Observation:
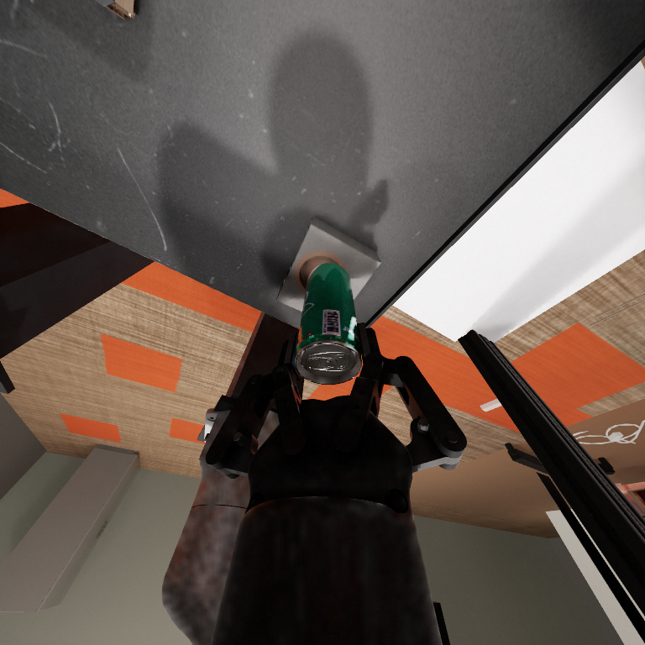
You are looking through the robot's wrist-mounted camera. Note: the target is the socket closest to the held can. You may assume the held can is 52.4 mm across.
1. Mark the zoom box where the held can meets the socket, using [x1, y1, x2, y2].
[260, 200, 430, 370]
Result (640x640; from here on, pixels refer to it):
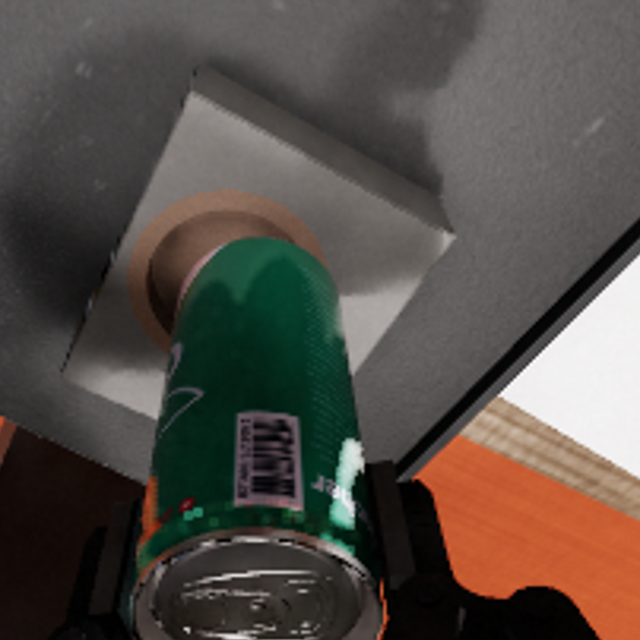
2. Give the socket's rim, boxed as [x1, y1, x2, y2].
[147, 210, 309, 358]
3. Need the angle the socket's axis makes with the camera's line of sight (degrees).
27.0
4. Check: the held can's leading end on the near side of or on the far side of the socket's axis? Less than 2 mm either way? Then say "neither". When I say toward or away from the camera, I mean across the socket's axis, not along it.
Near side
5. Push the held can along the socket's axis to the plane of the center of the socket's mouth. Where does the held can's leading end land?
(259, 280)
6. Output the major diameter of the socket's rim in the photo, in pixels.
163
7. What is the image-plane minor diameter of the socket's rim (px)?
147
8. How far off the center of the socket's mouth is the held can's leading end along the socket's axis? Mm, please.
14.8 mm
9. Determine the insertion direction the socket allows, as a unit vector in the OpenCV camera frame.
[0.03, -0.63, 0.78]
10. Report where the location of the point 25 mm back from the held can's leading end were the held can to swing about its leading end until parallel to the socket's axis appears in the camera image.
(258, 339)
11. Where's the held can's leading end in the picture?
(258, 301)
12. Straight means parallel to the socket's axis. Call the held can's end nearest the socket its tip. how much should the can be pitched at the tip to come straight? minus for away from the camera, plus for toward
-1.7°
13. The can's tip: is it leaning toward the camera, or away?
toward
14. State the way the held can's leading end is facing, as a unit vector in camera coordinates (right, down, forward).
[0.03, -0.65, 0.76]
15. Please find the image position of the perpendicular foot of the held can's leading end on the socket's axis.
(226, 309)
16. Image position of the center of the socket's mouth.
(227, 289)
